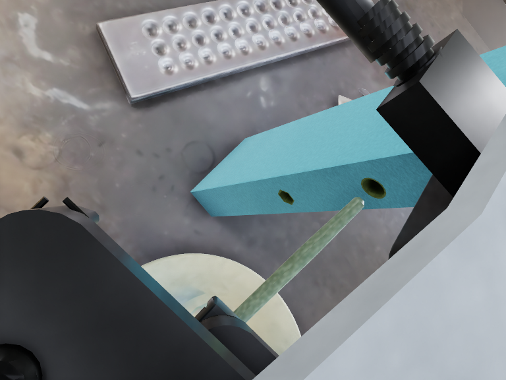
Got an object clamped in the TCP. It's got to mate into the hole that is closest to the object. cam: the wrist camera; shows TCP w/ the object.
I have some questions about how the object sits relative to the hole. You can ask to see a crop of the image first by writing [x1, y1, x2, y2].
[290, 160, 410, 280]
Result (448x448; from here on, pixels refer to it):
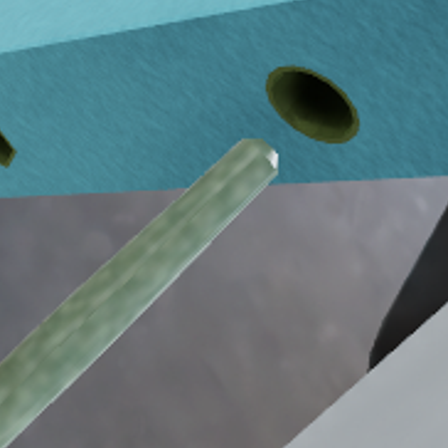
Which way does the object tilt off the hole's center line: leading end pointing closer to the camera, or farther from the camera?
closer
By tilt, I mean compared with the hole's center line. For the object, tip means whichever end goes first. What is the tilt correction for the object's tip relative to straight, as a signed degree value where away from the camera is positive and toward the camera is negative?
+25°
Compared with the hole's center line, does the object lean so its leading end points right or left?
right
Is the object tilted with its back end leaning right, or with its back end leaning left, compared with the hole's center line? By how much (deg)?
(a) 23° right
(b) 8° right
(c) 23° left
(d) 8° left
d
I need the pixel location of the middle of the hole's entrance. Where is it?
(311, 105)
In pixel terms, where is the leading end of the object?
(269, 147)
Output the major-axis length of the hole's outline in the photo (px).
94
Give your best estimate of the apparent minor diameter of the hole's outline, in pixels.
53
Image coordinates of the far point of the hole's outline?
(295, 125)
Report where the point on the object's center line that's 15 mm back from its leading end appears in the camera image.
(137, 274)
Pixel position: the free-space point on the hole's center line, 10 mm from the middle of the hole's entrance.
(249, 187)
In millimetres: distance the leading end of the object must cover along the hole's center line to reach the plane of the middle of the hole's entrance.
5.5 mm
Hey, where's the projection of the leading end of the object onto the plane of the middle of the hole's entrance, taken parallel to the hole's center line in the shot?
(302, 103)
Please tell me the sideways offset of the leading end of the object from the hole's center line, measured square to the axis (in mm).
0.9
